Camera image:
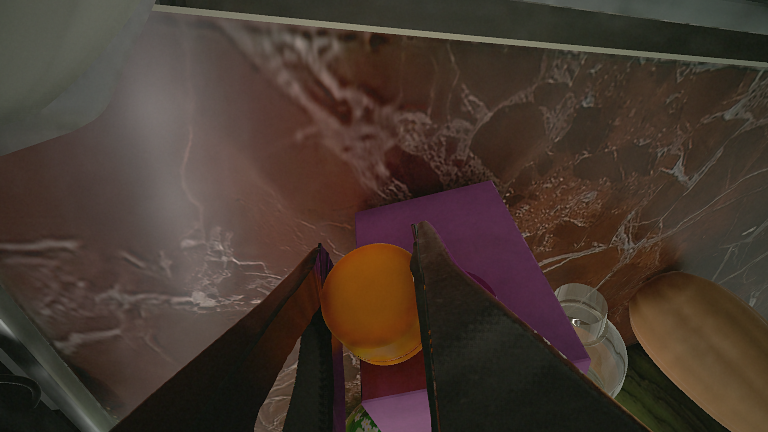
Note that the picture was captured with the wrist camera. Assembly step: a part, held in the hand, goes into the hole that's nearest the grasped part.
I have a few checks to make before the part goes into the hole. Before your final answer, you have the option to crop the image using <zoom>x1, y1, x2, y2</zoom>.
<zoom>210, 82, 560, 432</zoom>
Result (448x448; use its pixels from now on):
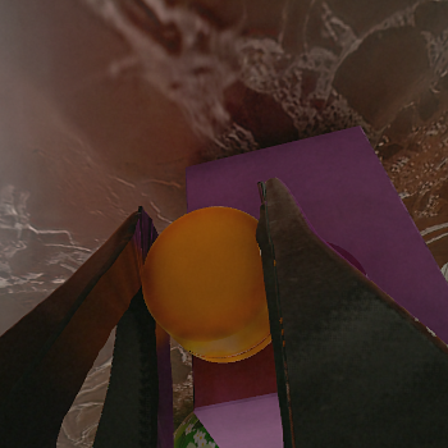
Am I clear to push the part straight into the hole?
No. Swing the part's rear end 4° right and 10° away from the camera, pivoting on its leading end. Move the part 18.6 mm right and 1.5 mm away from the camera. Then guide it straight in.
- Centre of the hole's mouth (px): (304, 289)
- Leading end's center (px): (226, 295)
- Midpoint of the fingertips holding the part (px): (211, 220)
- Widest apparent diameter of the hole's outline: 127 px
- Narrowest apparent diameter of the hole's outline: 110 px
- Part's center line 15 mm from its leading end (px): (208, 268)
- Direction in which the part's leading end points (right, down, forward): [0.26, 0.58, 0.77]
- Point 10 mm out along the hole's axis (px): (300, 265)
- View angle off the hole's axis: 33°
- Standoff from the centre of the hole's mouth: 9.3 mm
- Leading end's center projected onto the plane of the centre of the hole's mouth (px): (235, 315)
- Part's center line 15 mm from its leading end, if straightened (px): (211, 257)
